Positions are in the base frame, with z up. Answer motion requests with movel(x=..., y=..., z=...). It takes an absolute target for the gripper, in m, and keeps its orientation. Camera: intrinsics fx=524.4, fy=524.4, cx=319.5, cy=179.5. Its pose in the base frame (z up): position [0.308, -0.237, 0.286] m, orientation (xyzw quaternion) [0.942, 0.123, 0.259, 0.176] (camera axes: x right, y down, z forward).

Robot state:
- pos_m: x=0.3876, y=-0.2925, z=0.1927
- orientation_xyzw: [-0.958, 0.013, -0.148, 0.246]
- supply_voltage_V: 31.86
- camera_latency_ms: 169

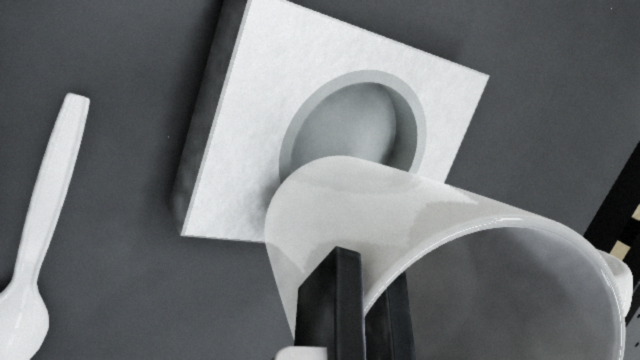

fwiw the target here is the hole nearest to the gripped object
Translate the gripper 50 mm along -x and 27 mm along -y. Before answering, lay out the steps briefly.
Now at x=0.3876, y=-0.2925, z=0.1927
Move by x=-0.0500, y=-0.0270, z=0.0000
x: 0.3876 - 0.0500 = 0.3376
y: -0.2925 - 0.0270 = -0.3195
z: 0.1927 + 0.0000 = 0.1927
Answer: movel(x=0.3376, y=-0.3195, z=0.1927)
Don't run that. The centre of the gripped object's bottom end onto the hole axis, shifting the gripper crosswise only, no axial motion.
movel(x=0.3987, y=-0.2603, z=0.1927)
